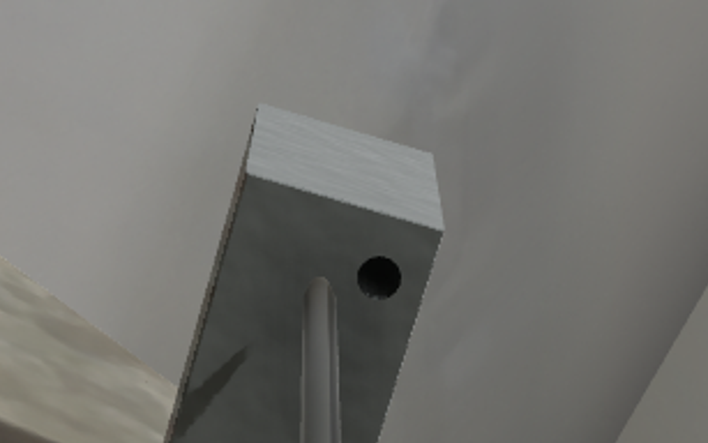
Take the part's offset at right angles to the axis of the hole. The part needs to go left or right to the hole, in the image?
Right

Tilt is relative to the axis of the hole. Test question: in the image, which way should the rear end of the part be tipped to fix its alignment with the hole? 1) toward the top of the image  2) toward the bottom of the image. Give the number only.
1

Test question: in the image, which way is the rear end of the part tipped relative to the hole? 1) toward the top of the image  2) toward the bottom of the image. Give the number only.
2

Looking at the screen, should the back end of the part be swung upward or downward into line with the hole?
upward
